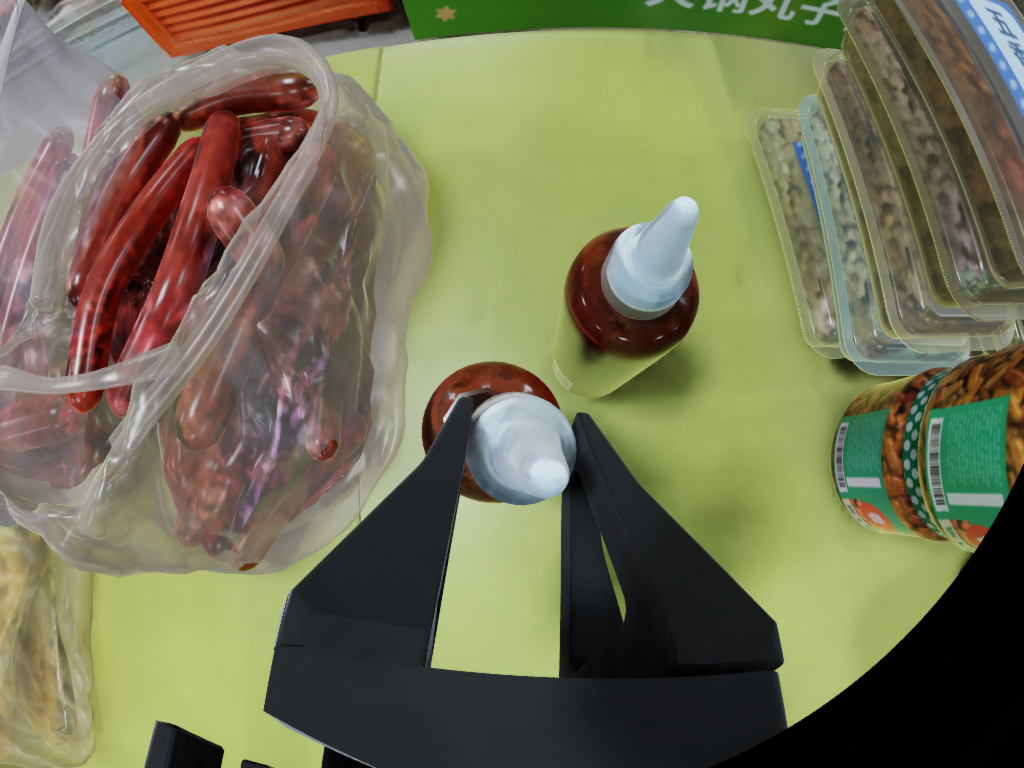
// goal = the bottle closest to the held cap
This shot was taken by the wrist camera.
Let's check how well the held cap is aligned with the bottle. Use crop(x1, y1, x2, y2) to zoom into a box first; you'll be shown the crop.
crop(340, 250, 600, 510)
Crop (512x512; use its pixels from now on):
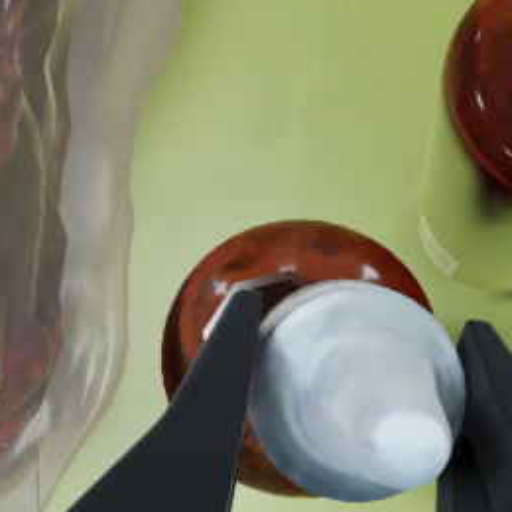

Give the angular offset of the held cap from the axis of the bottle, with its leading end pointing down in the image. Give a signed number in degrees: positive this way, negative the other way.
-9

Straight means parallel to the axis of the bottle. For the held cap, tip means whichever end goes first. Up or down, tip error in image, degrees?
Up 9°

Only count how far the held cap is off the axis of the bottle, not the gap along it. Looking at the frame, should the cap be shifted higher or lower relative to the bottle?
Higher
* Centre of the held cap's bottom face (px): [342, 379]
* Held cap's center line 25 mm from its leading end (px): [365, 402]
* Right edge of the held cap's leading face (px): [440, 376]
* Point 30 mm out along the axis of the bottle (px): [247, 325]
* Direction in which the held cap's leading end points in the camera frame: [-0.10, 0.00, 0.99]
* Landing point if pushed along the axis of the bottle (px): [345, 381]
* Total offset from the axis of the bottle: 11 mm
